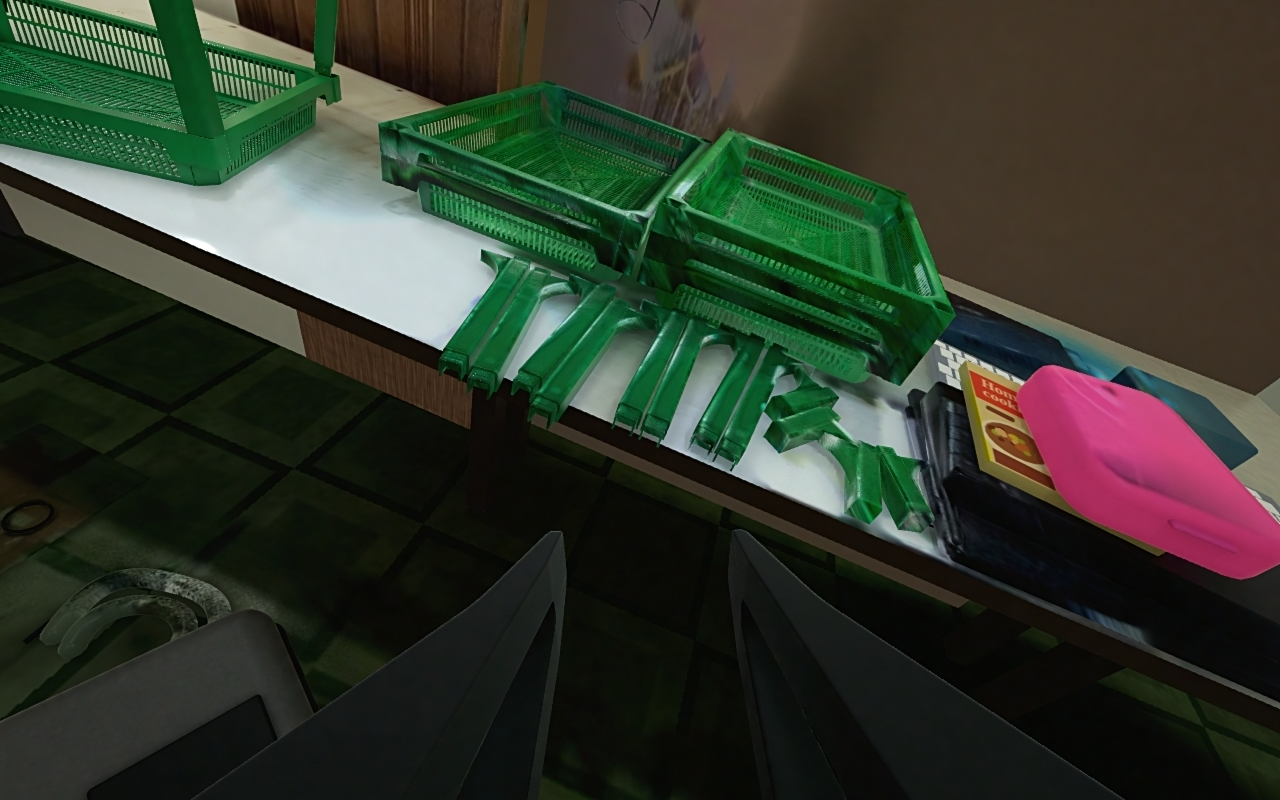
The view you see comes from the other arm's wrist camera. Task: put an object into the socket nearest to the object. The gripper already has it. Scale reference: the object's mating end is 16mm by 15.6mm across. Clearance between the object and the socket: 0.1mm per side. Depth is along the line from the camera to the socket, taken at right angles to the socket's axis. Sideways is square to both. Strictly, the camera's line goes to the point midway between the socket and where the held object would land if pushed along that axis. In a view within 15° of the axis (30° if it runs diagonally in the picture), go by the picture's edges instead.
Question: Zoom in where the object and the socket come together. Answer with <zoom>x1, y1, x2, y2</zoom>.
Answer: <zoom>270, 0, 370, 100</zoom>
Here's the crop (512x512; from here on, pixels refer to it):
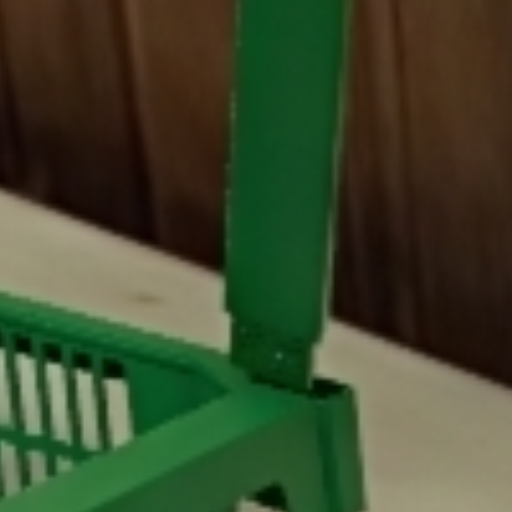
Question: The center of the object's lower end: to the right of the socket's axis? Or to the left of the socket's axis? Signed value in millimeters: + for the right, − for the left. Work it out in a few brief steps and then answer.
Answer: Bottom at (272, 368), socket at (298, 382)
Gap along the axis ≈ 2.0 mm
Pushed straight in, it lands at (273, 378)
Its miss has a component of 25.0 px to the left
Scale that way ≈ 5.12 px/mm
Offset = 25.0 / 5.12 = 4.9 mm
Answer: -4.9
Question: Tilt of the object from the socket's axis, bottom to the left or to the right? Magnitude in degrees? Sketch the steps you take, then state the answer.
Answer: Bottom at (272, 368)
50 mm back along its center line: (287, 125)
If it were straight, that would be at (239, 107)
The difference has a component of 47.4 px to the right
At about 5.48 px/mm, that's 47.4 / 5.48 = 8.6 mm
Its tail end leans asin(8.6 / 50) = 10° that way, so its bottom points to the left
Answer: Left, 10°
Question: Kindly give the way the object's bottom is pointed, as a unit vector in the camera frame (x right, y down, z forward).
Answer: [-0.43, 0.68, 0.59]
